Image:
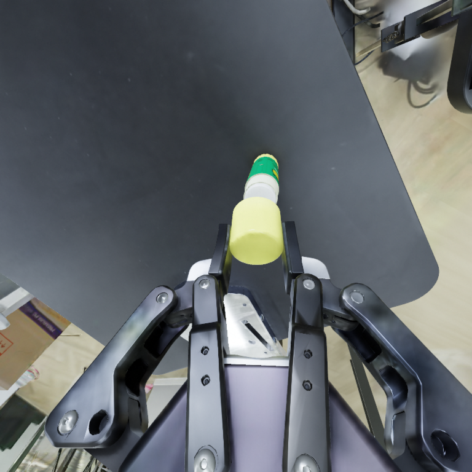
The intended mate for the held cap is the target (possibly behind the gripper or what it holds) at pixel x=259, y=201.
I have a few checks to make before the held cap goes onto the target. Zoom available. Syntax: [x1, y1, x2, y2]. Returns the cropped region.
[180, 160, 300, 280]
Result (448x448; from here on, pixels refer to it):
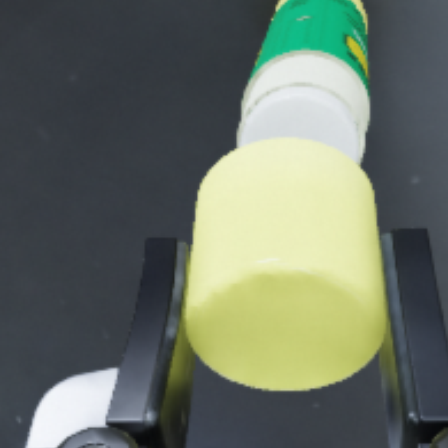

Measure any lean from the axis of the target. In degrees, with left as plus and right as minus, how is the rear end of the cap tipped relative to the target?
-6°

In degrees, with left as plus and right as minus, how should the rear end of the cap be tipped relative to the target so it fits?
+6°

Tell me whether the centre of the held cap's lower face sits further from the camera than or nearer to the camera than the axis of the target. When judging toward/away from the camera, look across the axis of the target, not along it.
Nearer

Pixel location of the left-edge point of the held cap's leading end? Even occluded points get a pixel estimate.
(197, 200)

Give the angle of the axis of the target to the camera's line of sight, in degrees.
22 degrees

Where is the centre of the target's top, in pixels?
(298, 153)

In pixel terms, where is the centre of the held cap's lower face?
(284, 208)

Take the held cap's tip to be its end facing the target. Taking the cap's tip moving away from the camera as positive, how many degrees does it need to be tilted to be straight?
15°

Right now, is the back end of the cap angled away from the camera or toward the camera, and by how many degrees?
Away from the camera, 15 degrees

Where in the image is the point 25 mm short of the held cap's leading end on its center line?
(284, 315)

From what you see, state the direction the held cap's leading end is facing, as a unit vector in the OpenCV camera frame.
[0.07, -0.73, 0.68]

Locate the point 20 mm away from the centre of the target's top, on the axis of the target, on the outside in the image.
(291, 193)
